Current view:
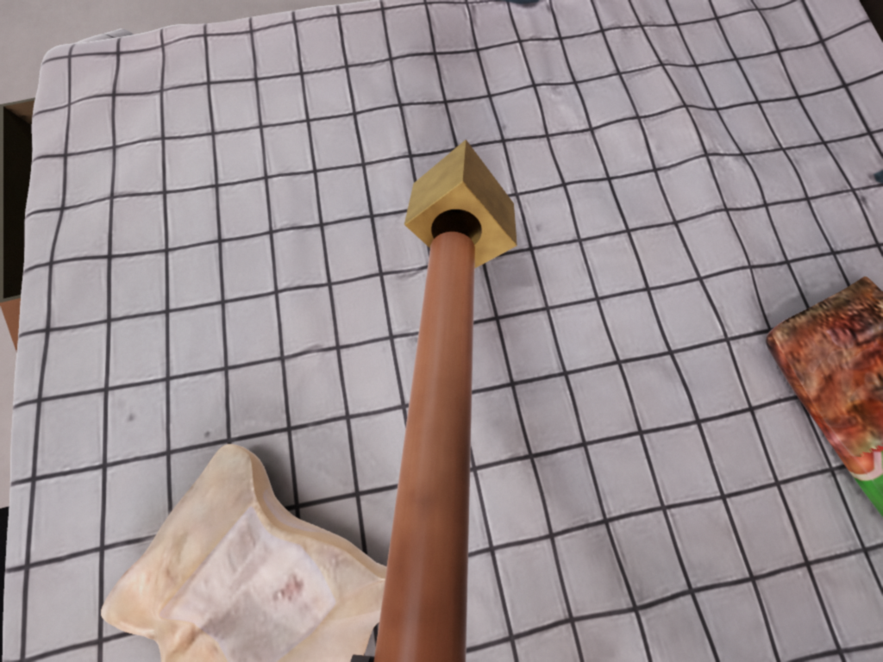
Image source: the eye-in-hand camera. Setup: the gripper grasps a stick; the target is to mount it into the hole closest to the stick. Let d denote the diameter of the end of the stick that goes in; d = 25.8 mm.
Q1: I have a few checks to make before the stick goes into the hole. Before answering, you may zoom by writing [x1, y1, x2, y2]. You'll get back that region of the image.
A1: [380, 200, 600, 420]
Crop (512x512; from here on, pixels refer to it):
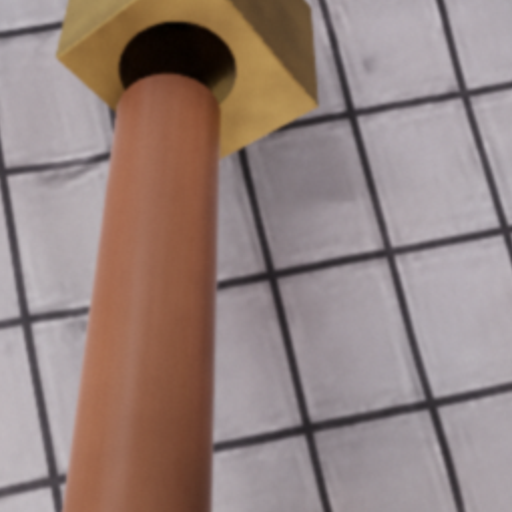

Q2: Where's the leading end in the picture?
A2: x=168, y=114

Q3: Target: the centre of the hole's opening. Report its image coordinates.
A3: x=177, y=72

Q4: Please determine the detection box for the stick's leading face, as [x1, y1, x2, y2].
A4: [116, 72, 220, 152]

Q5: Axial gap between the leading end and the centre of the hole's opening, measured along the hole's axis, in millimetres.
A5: 3 mm

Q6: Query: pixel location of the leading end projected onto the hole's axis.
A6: x=176, y=81

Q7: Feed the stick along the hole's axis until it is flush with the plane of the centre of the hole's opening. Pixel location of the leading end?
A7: x=169, y=105

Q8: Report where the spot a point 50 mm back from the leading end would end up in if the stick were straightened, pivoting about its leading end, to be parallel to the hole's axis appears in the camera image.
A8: x=154, y=276

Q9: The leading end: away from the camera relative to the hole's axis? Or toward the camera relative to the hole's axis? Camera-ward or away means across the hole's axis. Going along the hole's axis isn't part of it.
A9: Away

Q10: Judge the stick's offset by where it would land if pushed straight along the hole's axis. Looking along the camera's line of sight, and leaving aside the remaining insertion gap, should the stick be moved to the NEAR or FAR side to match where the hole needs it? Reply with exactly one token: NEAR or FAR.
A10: NEAR

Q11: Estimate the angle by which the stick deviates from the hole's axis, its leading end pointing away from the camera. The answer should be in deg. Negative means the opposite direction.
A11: -0.1

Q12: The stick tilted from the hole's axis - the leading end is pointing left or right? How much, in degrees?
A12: Left, 0.4°

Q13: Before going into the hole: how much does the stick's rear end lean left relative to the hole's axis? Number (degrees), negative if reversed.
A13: -0.4
